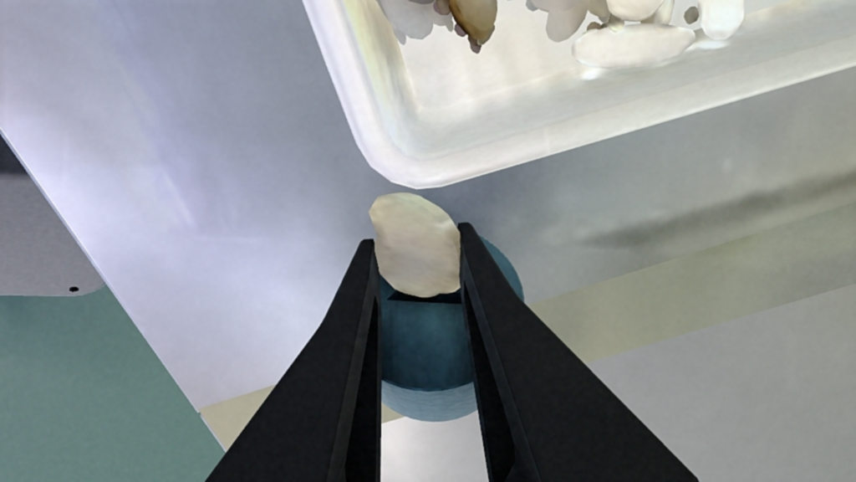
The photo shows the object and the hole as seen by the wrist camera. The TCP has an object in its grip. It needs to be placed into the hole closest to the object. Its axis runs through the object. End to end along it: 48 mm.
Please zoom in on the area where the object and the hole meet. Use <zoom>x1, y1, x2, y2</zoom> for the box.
<zoom>340, 170, 500, 330</zoom>
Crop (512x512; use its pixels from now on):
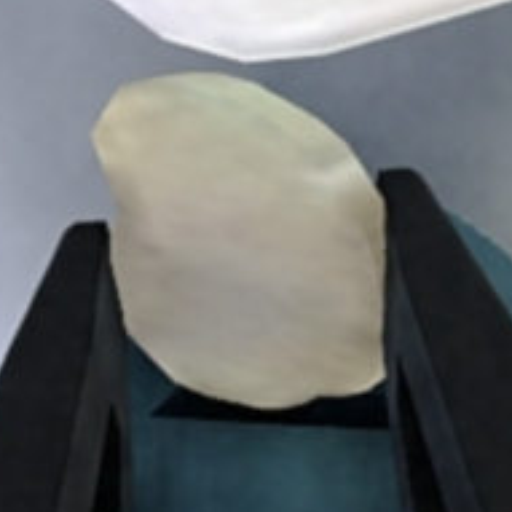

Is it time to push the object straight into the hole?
No. Swing the object's back end 5° right, pivoting on its leading end. Then push it straight in.

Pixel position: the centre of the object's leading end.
(288, 400)

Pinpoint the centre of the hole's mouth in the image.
(288, 407)

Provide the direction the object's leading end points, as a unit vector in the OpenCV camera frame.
[0.15, 0.58, 0.80]

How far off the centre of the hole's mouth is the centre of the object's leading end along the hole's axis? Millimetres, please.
1.3 mm

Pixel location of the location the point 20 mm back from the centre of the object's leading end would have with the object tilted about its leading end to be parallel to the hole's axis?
(275, 286)

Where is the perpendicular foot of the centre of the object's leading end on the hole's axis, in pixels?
(288, 400)
